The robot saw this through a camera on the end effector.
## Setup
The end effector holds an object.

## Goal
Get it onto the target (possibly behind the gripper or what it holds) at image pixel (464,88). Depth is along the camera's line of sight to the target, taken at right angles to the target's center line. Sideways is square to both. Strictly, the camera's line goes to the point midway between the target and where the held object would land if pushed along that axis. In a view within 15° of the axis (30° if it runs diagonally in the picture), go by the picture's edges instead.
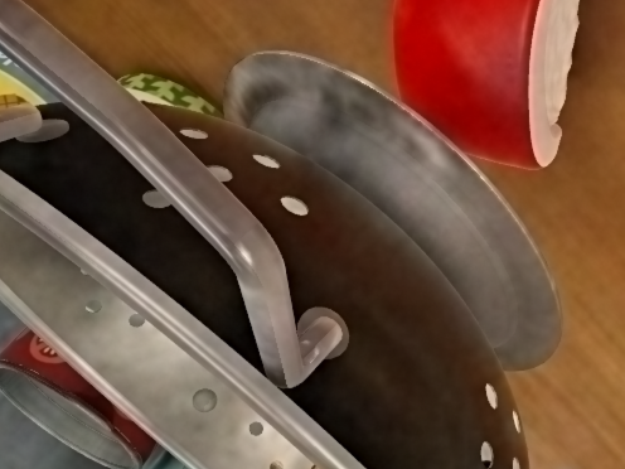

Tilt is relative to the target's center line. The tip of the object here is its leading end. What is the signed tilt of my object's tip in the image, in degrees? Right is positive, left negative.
6°

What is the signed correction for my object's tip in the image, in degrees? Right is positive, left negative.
-6°

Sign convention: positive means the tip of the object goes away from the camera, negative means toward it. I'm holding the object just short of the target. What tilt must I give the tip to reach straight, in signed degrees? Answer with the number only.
9

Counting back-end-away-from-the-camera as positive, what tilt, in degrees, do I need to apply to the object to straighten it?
-9 degrees

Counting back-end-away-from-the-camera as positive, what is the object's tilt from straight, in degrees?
9 degrees

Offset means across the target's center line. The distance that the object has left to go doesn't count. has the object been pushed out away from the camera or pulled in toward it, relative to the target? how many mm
pulled in toward the camera, 3.0 mm

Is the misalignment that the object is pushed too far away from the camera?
No

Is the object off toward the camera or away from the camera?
toward the camera

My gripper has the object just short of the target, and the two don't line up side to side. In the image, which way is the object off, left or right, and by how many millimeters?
Right, 2.3 mm

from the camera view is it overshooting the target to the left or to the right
to the right

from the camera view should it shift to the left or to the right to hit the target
to the left
